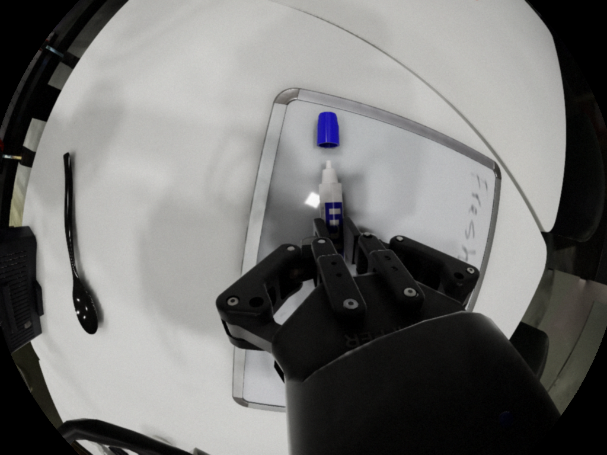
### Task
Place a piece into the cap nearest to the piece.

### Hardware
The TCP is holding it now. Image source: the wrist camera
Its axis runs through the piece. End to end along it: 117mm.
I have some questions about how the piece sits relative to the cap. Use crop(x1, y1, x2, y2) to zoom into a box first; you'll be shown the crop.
crop(280, 120, 380, 220)
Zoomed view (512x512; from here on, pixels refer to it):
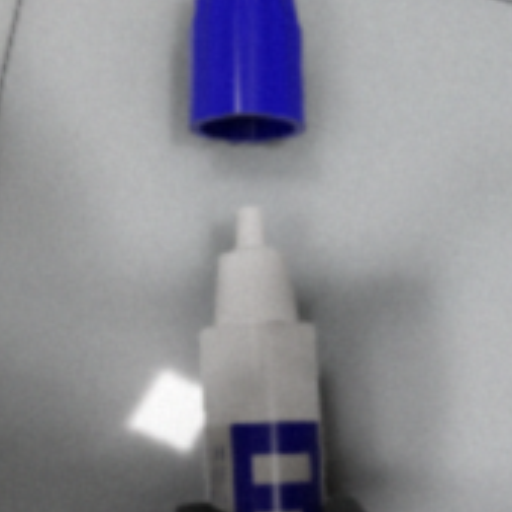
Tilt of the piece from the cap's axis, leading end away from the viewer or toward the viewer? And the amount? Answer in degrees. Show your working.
If it were straight, the piece would be seen about 79° from end-on
It's seen about 77° from end-on
Its tail end leans 79 - 77 = 2° toward the viewer, so its leading end points away from the viewer
So: 2 degrees away
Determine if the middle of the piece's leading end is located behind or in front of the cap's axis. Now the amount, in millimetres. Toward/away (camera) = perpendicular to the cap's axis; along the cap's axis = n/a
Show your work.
Leading end at (248, 209), cap at (247, 128)
Gap along the axis ≈ 13.7 mm
Pushed straight in, it lands at (248, 123)
Its miss has a component of 5.1 px toward the viewer
Scale that way ≈ 1.64 px/mm
Offset = 5.1 / 1.64 = 3.1 mm
So: 3.1 mm in front
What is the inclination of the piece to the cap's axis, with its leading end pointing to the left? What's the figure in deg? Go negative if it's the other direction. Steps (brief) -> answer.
Leading end at (248, 209)
30 mm back along its center line: (260, 406)
If it were straight, that would be at (249, 406)
The difference has a component of 11.2 px to the right
At about 6.63 px/mm, that's 11.2 / 6.63 = 1.7 mm
Its tail end leans asin(1.7 / 30) = 3° that way, so its leading end points to the left
So: 3
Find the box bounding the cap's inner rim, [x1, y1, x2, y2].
[199, 115, 295, 139]
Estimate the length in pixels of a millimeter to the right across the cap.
6.4
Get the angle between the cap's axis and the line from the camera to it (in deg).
75
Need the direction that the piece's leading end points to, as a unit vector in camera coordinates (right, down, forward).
[-0.05, -1.00, -0.07]
